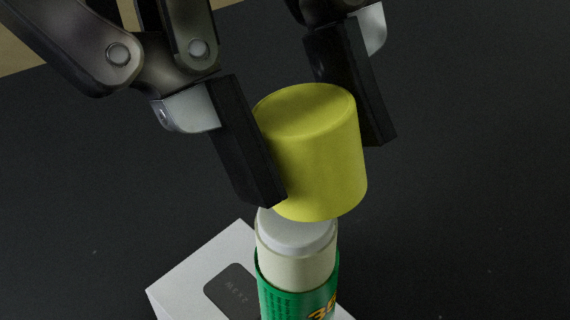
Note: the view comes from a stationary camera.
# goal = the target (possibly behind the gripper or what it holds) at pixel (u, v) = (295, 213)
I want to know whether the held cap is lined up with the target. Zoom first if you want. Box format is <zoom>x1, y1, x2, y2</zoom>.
<zoom>200, 50, 420, 270</zoom>
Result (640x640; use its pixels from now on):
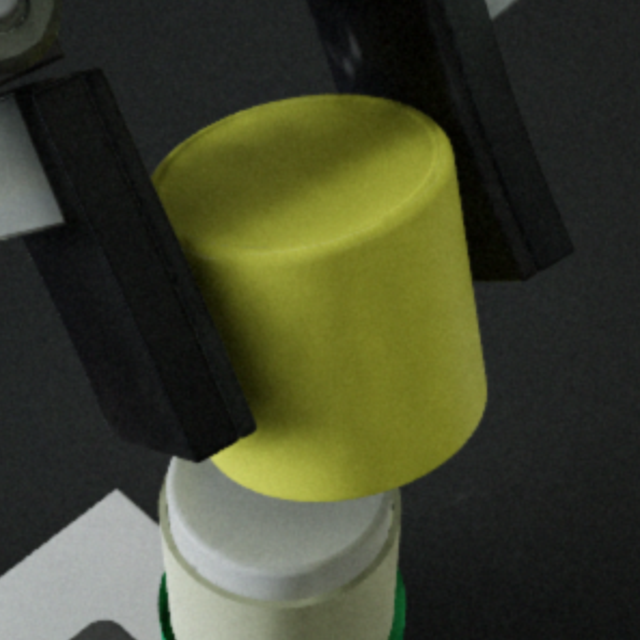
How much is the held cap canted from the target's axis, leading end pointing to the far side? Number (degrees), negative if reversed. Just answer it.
-12.5
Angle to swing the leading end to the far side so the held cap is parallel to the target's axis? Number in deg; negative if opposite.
12.5
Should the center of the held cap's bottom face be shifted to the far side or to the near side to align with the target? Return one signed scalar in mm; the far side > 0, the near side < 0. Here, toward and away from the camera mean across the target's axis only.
-2.1
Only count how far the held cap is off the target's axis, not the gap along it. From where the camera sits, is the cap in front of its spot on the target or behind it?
behind
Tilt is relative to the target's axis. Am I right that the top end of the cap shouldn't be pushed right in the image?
No
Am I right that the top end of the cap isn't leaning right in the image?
Yes
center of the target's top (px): (279, 476)
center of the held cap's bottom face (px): (342, 404)
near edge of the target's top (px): (277, 574)
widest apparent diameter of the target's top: 229 px
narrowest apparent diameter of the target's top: 184 px
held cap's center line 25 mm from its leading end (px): (301, 203)
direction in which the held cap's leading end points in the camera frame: [0.19, 0.80, 0.57]
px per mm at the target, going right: 9.2
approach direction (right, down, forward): [0.03, 0.67, 0.74]
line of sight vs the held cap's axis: 51.8 degrees
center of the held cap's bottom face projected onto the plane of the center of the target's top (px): (340, 462)
